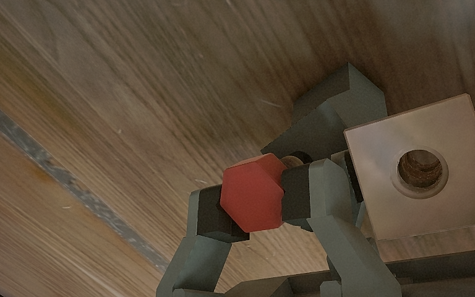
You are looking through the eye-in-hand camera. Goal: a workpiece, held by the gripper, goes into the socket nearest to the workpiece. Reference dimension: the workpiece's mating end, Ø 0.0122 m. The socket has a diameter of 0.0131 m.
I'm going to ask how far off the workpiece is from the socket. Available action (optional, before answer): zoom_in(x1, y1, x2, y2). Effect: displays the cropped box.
zoom_in(230, 100, 370, 240)
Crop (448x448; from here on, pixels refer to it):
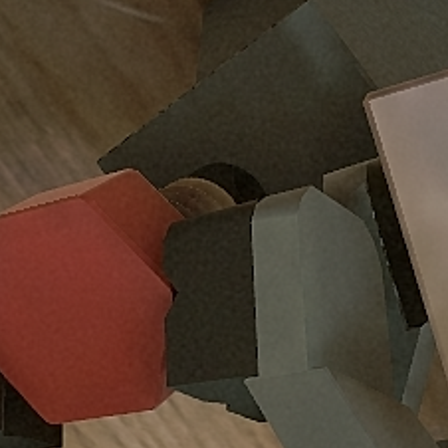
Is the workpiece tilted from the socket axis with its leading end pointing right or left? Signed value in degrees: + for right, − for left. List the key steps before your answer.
Leading end at [200, 224]
30 mm back along its center line: [81, 304]
If it were straight, that would be at [88, 305]
The difference has a component of 7.2 px left
At about 8.92 px/mm, that's 7.2 / 8.92 = 0.8 mm
Its tail end leans asin(0.8 / 30) = 2° that way, so its leading end points right
Final answer: +2
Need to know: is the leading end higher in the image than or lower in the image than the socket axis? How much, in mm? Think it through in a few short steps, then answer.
Leading end at [200, 224], socket at [223, 210]
Gap along the axis ≈ 14.8 mm
Pushed straight in, it lands at [243, 192]
Its miss has a component of 20.8 px up in the image
Scale that way ≈ 7.23 px/mm
Offset = 20.8 / 7.23 = 2.9 mm
Final answer: 2.9 mm higher
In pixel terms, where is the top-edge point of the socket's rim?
[226, 163]
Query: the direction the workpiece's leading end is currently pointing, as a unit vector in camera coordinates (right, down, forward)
[0.52, -0.23, 0.82]
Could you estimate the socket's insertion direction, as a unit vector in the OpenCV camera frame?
[0.50, -0.23, 0.84]
